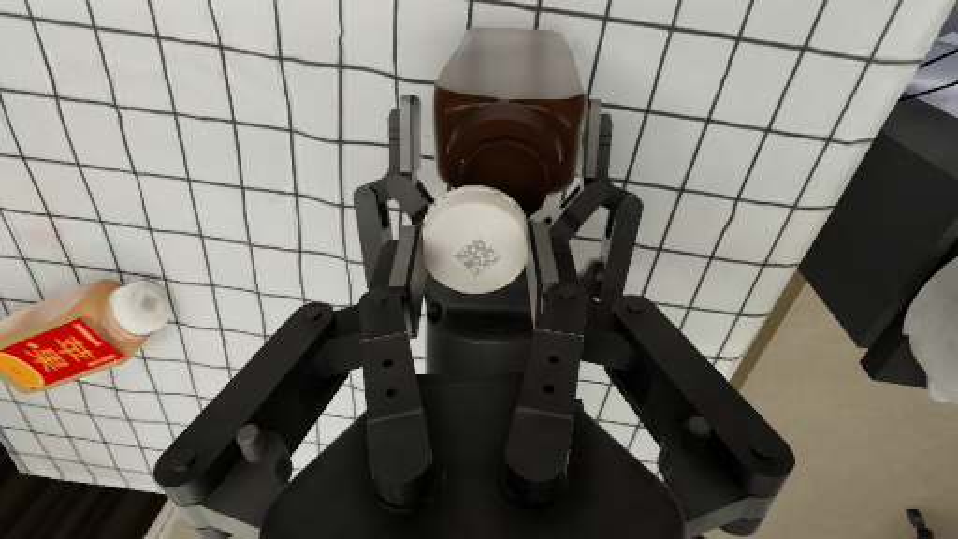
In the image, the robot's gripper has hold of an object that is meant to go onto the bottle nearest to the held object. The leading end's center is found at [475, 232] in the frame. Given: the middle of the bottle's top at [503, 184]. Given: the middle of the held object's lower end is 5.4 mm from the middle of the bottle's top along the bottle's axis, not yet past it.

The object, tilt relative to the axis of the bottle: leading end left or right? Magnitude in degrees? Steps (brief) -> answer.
Leading end at [475, 232]
10 mm back along its center line: [475, 247]
If it were straight, that would be at [473, 247]
The difference has a component of 1.6 px right
At about 2.84 px/mm, that's 1.6 / 2.84 = 0.6 mm
Its tail end leans asin(0.6 / 10) = 3° that way, so its leading end points left
Final answer: 3° left
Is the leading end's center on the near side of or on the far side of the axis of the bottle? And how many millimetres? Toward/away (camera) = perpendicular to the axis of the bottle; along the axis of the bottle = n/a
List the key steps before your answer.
Leading end at [475, 232], bottle at [503, 184]
Gap along the axis ≈ 5.4 mm
Pushed straight on, it lands at [476, 225]
Its miss has a component of 43.6 px to the far side
Scale that way ≈ 2.43 px/mm
Offset = 43.6 / 2.43 = 17.9 mm
Final answer: 17.9 mm to the far side
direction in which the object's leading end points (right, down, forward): [0.01, -0.58, 0.81]
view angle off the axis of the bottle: 25°
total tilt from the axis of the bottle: 3°
